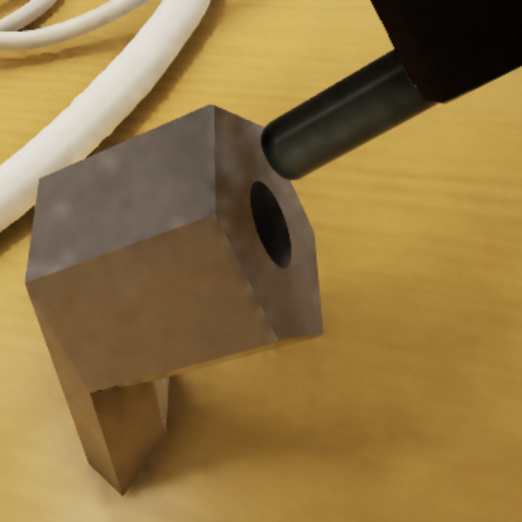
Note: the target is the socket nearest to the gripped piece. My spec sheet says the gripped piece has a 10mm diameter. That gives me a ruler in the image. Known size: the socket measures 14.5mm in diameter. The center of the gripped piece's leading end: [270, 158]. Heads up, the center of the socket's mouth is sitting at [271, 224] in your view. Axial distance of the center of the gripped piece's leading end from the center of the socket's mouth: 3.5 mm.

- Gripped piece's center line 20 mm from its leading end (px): [389, 91]
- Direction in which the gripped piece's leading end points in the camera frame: [-0.79, 0.43, 0.44]
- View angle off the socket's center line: 71 degrees
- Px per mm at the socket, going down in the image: 6.3
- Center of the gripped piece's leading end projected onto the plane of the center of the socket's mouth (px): [250, 166]
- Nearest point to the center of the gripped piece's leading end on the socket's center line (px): [291, 217]
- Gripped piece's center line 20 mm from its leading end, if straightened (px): [396, 110]

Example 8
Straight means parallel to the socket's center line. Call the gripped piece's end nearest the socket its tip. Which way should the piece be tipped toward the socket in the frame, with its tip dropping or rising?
rising

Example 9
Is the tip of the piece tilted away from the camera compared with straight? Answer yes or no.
no

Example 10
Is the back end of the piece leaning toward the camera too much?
No
